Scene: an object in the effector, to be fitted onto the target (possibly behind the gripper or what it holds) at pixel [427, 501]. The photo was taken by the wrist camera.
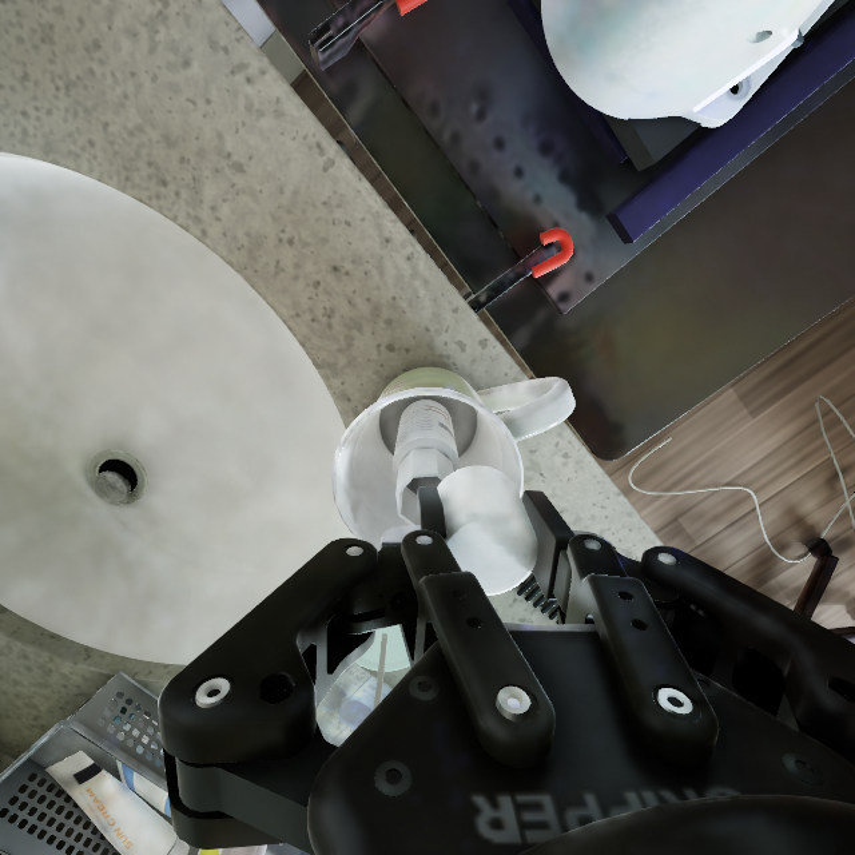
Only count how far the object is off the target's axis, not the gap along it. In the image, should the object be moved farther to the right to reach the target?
No

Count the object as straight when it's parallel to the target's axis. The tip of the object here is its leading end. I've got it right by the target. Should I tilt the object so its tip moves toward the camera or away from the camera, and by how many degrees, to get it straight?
Tip away from the camera, 3°

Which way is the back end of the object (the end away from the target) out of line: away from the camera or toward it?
Away from the camera

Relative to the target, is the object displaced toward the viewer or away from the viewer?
Toward the viewer

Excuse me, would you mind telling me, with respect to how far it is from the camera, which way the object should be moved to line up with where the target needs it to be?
Farther from the camera
